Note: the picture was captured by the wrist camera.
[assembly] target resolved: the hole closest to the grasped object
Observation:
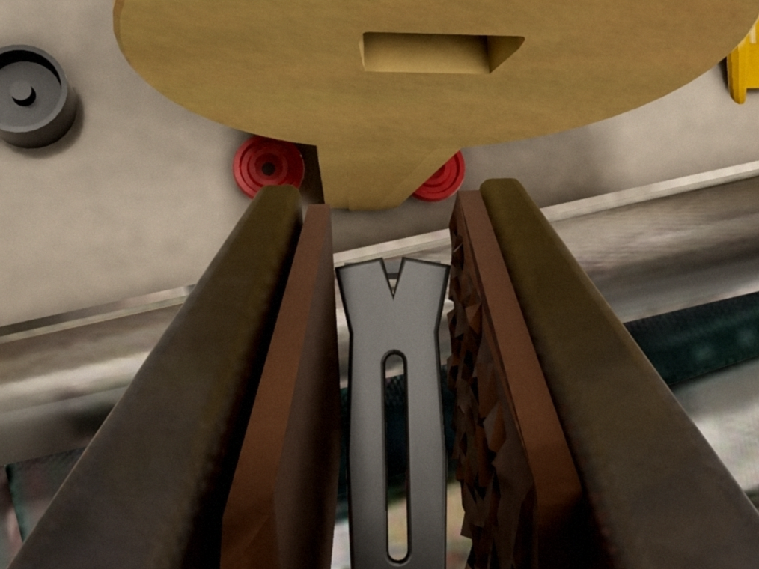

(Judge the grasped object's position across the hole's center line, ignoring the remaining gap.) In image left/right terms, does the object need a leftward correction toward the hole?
No

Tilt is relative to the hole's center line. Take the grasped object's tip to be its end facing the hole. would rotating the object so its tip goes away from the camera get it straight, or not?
no

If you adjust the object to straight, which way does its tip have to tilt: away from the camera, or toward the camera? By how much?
Toward the camera, 3 degrees

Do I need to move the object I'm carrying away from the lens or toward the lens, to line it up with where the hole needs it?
I need to move it away from the lens.

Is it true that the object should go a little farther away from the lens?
Yes

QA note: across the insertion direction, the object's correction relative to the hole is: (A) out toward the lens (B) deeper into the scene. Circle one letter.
B
